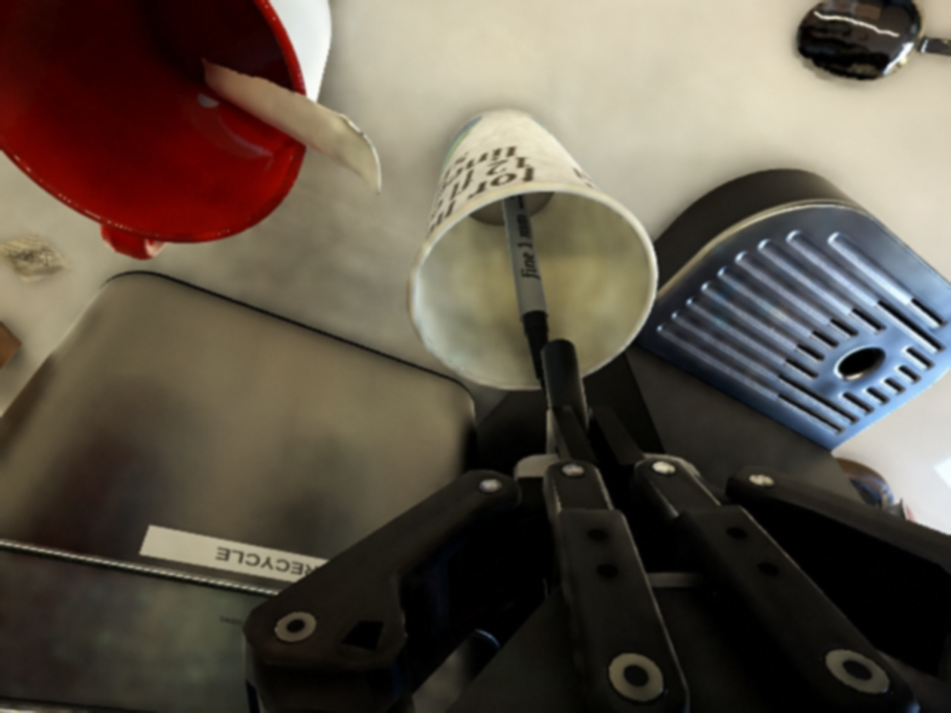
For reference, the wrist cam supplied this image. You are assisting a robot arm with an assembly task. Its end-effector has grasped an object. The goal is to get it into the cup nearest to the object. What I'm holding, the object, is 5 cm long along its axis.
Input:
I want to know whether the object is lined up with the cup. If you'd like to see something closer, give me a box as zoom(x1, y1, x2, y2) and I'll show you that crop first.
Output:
zoom(350, 20, 850, 520)
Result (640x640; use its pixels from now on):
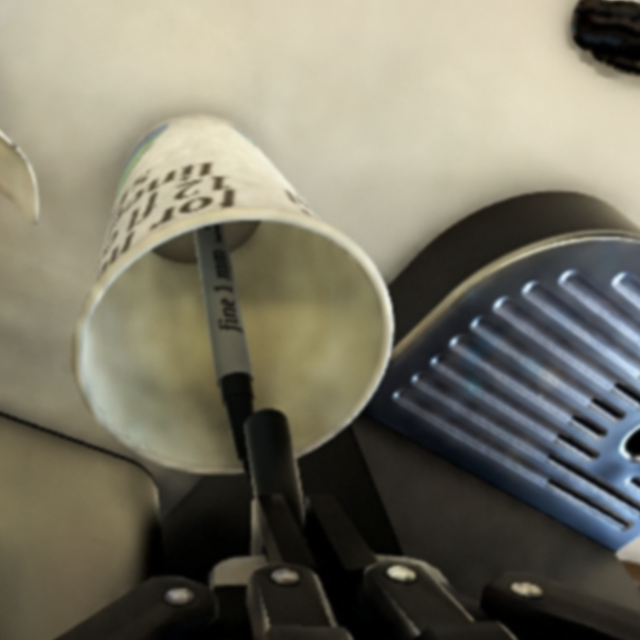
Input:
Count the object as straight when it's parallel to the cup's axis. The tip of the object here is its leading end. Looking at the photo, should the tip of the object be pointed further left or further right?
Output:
It should be pointed further left.
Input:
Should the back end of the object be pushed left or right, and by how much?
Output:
Right, 3°
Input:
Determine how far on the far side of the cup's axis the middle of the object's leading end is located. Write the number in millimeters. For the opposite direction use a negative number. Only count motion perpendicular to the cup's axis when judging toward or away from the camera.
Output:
12
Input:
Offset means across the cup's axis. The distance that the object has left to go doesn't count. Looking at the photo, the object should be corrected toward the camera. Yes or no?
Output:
Yes
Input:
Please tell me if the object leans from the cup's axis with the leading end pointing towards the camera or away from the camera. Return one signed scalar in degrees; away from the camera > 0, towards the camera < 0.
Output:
0
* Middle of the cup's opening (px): [233, 362]
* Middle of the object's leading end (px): [266, 425]
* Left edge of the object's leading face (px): [244, 429]
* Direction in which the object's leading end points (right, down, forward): [-0.01, -0.67, 0.74]
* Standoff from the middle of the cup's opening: 15 mm
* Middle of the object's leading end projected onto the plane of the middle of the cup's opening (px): [257, 391]
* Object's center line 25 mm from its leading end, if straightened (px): [283, 490]
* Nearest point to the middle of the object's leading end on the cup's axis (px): [241, 395]
